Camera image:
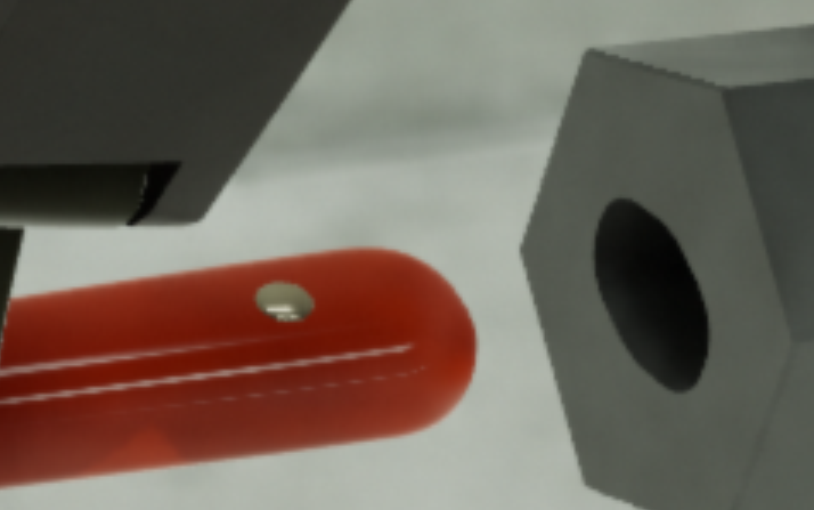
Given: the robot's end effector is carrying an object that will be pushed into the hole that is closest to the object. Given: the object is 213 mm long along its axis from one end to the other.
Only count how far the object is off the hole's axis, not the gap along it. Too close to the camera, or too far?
Too close.
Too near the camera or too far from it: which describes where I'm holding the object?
Too near the camera.
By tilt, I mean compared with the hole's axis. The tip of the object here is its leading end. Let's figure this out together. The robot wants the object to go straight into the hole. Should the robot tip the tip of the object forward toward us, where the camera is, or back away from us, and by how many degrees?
Back away from us, 7 degrees.
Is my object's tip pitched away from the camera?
No.
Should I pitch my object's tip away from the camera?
Yes.
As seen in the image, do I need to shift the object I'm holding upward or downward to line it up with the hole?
upward
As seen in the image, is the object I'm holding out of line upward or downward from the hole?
downward
